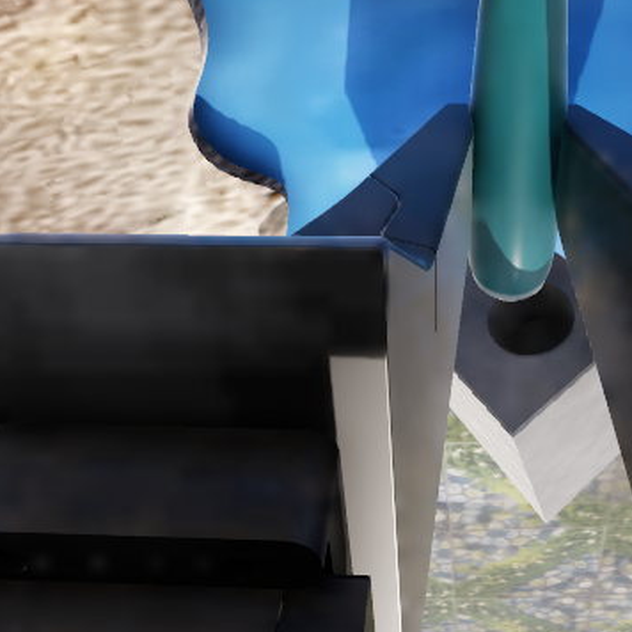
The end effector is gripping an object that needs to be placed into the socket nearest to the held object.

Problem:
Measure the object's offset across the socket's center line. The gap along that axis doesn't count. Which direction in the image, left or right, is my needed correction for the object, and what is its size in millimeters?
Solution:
Right, 2 mm
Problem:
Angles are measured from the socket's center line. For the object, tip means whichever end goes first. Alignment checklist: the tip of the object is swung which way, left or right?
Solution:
left
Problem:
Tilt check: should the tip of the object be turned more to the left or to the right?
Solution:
right
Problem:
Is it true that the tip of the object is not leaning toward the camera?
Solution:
Yes
